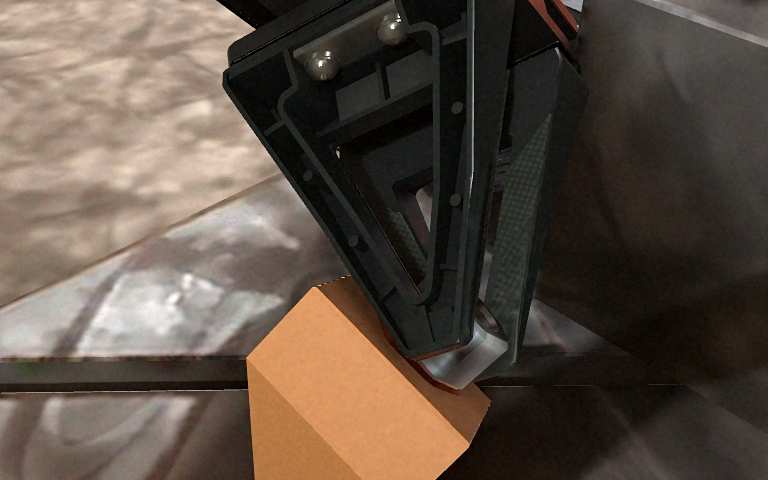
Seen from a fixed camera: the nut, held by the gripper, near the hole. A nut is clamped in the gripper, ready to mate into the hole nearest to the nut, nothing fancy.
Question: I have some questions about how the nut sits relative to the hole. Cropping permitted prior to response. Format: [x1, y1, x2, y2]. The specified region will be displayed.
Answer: [350, 260, 520, 430]
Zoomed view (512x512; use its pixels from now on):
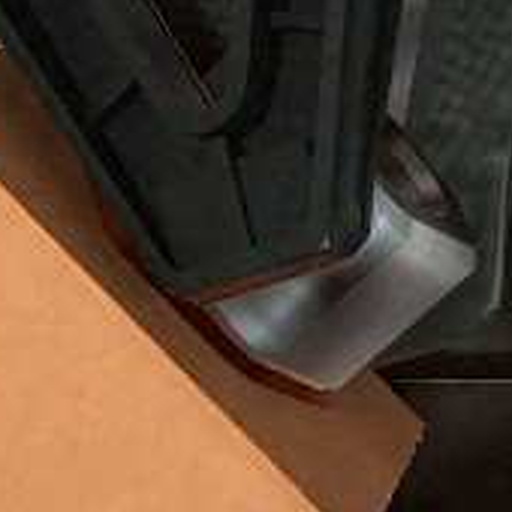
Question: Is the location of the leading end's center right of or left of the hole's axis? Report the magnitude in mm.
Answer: right, 0.4 mm
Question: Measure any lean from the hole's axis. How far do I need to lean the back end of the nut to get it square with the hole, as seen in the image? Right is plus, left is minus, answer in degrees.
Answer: -3°
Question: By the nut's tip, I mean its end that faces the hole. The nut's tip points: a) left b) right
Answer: a
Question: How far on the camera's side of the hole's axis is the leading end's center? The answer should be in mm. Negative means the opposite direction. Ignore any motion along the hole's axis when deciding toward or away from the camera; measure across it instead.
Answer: 0.1
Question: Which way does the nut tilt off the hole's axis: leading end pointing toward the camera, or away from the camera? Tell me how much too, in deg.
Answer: away, 1°
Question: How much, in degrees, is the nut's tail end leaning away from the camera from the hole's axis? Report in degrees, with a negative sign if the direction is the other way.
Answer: -1
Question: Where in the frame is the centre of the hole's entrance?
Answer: (207, 283)
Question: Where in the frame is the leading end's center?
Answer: (221, 276)
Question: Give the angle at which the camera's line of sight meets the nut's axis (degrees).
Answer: 74°
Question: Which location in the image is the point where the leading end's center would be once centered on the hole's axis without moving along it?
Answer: (217, 272)
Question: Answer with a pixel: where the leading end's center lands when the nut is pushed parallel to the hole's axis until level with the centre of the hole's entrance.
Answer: (210, 287)
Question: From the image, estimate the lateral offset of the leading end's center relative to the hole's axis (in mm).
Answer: 0.4 mm
